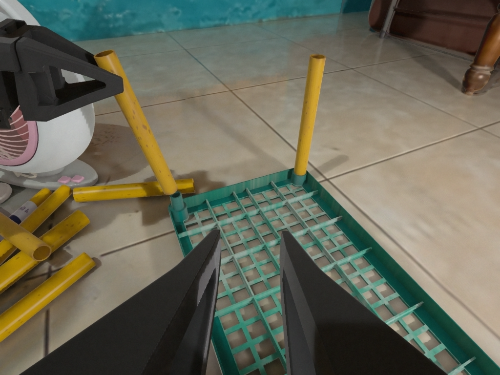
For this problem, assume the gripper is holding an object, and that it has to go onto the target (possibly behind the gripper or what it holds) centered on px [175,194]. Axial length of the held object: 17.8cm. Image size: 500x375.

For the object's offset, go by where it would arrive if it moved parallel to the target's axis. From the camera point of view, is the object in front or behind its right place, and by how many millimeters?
Behind, 6.3 mm
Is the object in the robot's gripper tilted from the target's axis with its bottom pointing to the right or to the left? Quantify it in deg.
Right, 10.3°
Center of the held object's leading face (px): (170, 189)
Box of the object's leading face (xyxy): [163, 184, 177, 195]
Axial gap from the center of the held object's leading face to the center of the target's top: 4.8 mm
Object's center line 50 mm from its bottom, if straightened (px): (163, 159)
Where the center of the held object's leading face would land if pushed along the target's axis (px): (171, 192)
